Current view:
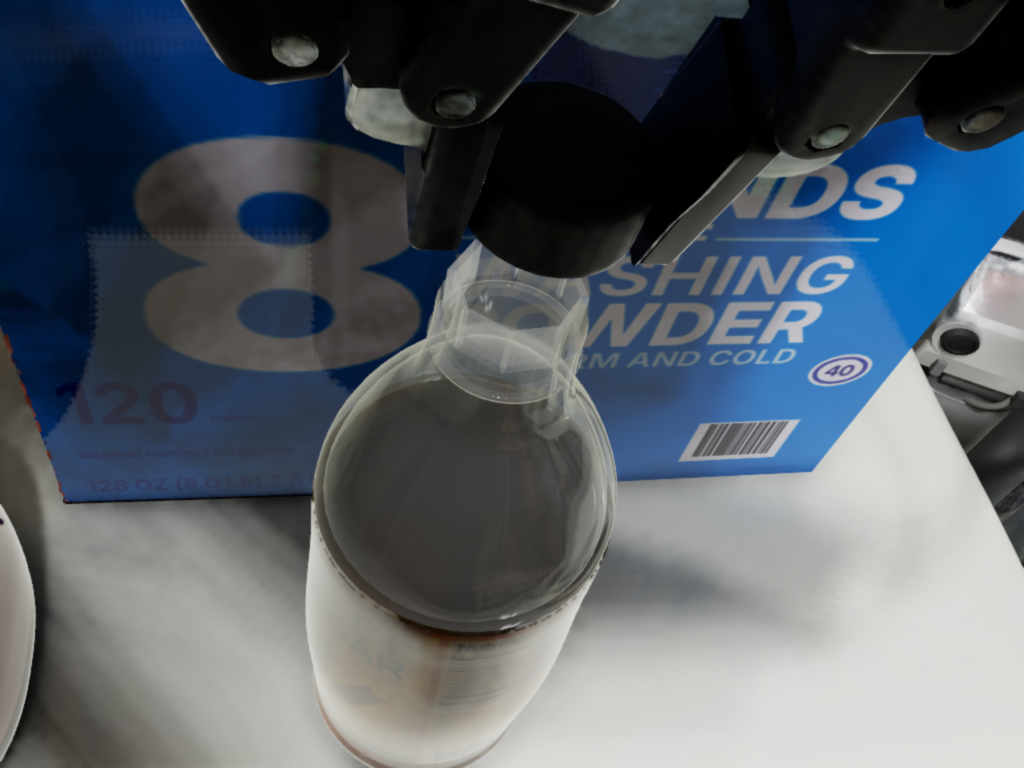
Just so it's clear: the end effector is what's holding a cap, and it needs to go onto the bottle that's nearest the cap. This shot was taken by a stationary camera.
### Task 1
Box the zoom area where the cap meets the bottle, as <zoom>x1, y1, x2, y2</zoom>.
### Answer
<zoom>370, 50, 740, 420</zoom>
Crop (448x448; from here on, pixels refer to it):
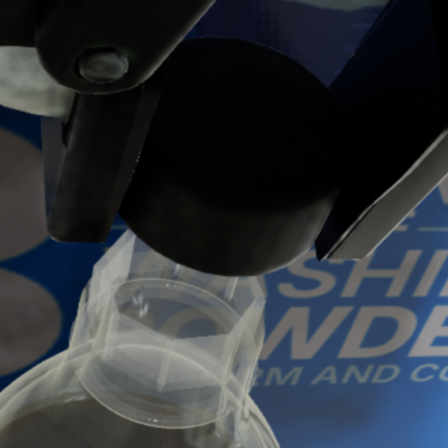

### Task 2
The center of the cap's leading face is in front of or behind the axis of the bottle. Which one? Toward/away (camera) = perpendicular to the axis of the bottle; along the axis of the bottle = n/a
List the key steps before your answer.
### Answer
Lower end at (215, 186), bottle at (179, 282)
Gap along the axis ≈ 15.5 mm
Pushed straight on, it lands at (193, 268)
Its miss has a component of 17.3 px away from the viewer
Scale that way ≈ 4.98 px/mm
Offset = 17.3 / 4.98 = 3.5 mm
=> behind

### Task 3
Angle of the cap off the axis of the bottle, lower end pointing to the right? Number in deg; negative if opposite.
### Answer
-4

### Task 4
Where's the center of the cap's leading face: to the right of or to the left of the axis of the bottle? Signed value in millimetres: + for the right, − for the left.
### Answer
1.4

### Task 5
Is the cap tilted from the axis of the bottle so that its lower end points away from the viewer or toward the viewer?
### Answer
away

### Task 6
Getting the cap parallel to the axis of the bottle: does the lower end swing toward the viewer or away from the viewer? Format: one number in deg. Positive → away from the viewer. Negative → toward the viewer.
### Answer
-6
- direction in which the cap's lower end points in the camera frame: [-0.22, 0.50, 0.84]
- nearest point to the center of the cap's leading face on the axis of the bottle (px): (201, 200)
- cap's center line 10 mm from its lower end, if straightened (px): (232, 125)
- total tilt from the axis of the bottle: 8 deg
